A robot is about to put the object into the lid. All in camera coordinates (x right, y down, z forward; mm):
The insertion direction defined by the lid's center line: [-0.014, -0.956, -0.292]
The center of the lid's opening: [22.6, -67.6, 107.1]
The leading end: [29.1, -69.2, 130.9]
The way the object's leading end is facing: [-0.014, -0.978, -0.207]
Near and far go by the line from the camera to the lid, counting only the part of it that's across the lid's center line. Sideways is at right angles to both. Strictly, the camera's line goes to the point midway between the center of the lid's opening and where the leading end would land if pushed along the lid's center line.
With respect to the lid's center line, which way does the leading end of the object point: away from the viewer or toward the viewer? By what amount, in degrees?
Away, 5°
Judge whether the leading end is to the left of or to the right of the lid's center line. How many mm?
Right, 1.9 mm
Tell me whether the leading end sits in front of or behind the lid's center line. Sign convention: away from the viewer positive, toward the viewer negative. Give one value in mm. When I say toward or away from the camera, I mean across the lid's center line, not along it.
24.1
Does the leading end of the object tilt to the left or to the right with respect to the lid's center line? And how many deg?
Left, 1°
